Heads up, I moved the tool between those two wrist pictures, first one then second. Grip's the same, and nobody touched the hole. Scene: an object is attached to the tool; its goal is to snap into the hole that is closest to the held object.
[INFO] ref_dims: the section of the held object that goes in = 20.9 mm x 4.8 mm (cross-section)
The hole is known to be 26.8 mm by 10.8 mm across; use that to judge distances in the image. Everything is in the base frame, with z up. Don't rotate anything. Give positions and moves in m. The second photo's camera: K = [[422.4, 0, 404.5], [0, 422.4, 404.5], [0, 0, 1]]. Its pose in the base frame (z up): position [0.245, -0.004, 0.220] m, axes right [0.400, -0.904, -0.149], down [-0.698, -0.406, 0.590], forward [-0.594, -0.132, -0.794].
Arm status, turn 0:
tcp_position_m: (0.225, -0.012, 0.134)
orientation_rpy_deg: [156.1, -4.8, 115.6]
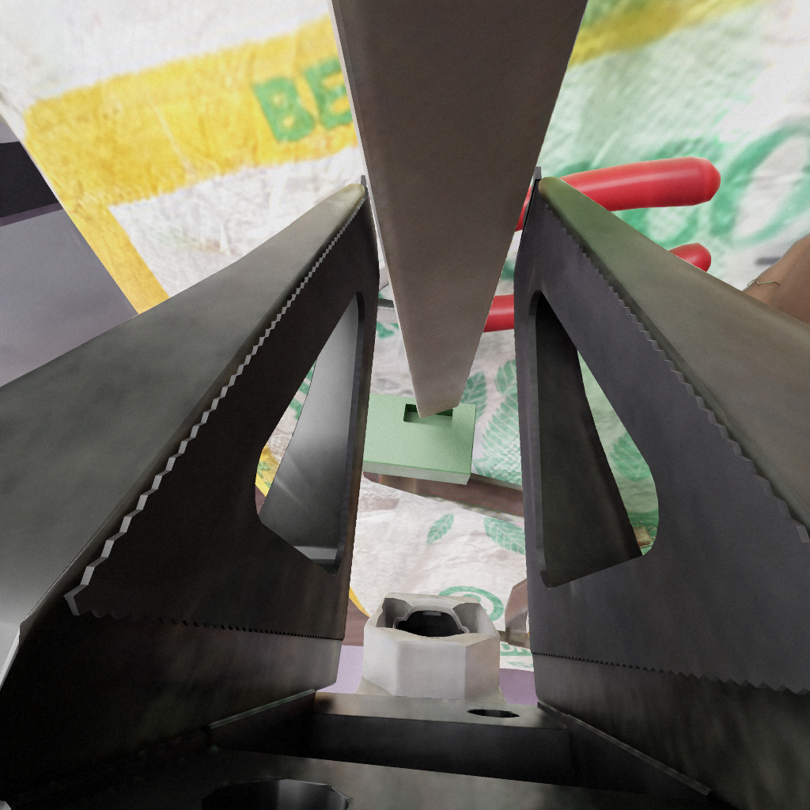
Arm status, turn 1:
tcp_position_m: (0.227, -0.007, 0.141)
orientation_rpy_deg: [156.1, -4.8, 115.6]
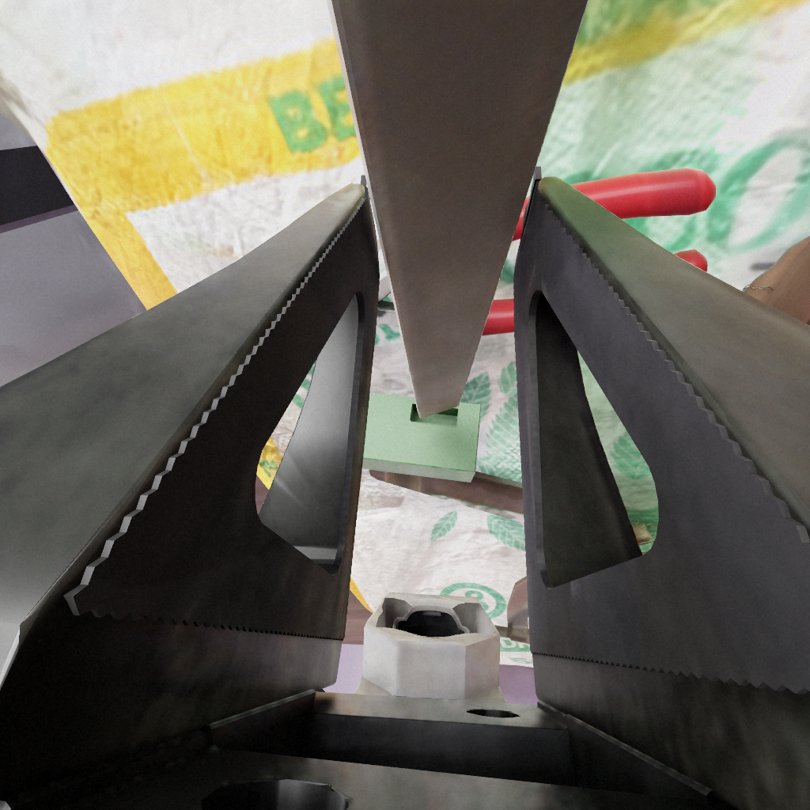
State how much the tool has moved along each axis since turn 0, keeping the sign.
(0.002, 0.005, 0.007)
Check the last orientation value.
[156.1, -4.8, 115.6]
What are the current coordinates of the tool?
(0.227, -0.007, 0.141)
